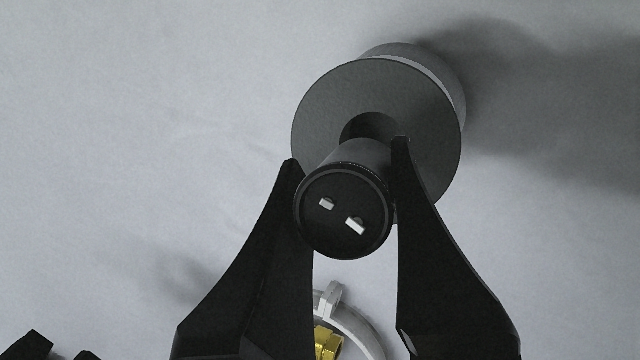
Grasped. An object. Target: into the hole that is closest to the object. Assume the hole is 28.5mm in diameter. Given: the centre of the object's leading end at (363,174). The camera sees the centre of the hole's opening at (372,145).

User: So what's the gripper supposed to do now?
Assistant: Move the object 4.6 mm toward the top of the picture. Then push it straight in.
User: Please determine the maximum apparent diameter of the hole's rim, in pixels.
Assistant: 69
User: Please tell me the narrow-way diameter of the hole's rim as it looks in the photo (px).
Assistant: 67
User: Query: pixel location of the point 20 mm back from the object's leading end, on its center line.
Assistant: (354,190)
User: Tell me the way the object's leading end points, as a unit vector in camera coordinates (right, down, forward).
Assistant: [0.23, -0.26, 0.94]
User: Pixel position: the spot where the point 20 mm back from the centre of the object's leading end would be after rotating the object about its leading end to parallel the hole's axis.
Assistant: (355,189)
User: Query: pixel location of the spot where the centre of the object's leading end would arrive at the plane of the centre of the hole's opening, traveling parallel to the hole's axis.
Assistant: (373,156)
